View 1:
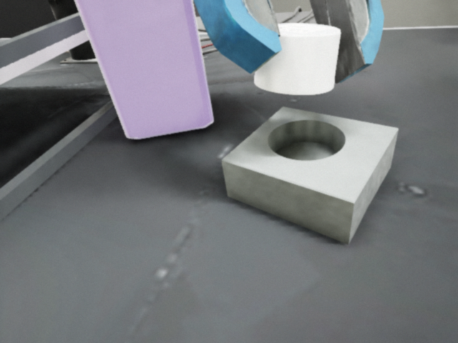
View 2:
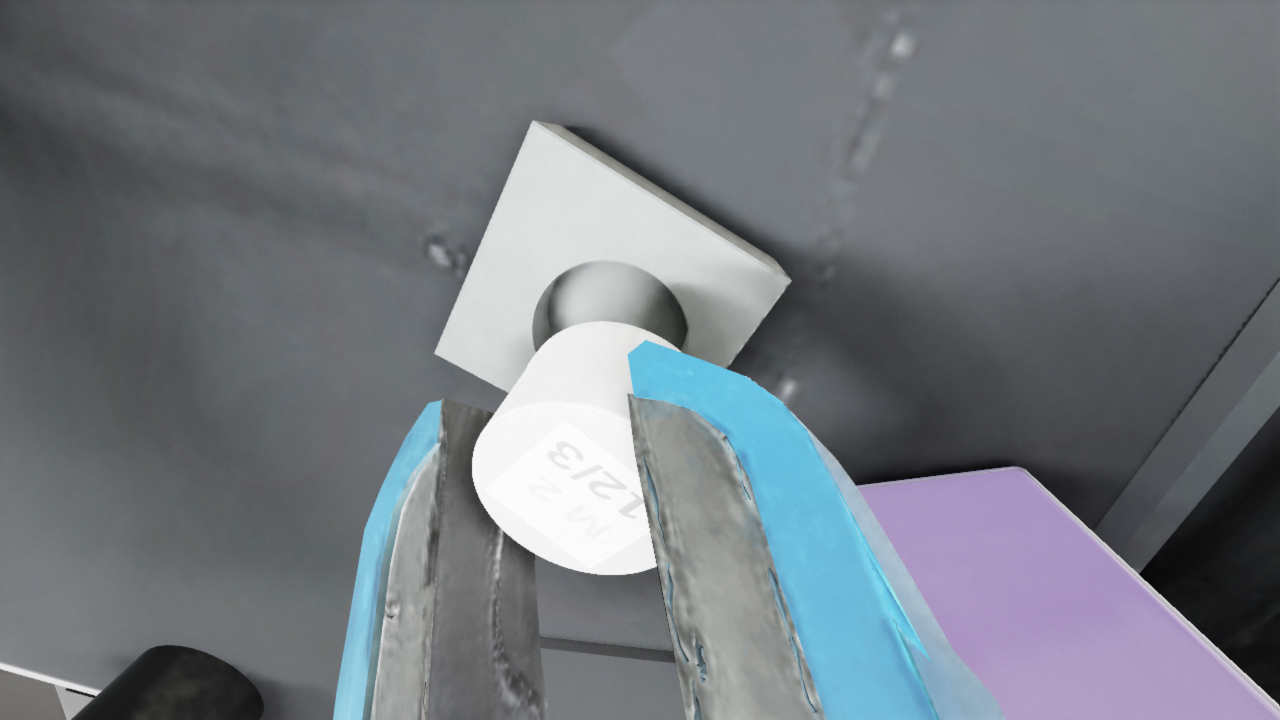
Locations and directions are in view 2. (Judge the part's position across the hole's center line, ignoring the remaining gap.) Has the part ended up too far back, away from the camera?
Yes
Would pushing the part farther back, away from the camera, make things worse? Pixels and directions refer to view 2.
Yes
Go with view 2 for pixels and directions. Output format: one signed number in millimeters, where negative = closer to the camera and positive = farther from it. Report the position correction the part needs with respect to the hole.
-0.9
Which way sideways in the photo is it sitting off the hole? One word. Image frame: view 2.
right
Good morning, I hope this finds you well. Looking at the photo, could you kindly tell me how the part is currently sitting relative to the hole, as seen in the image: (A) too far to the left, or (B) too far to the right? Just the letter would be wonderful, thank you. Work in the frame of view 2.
B
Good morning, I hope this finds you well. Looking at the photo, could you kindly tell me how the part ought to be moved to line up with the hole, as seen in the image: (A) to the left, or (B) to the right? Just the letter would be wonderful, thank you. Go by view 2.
A
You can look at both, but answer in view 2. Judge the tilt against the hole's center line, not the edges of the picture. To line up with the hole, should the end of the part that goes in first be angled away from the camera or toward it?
away
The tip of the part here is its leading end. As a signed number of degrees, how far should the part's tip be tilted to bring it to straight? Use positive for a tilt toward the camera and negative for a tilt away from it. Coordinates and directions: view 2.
-8°
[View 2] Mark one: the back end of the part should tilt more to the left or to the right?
right
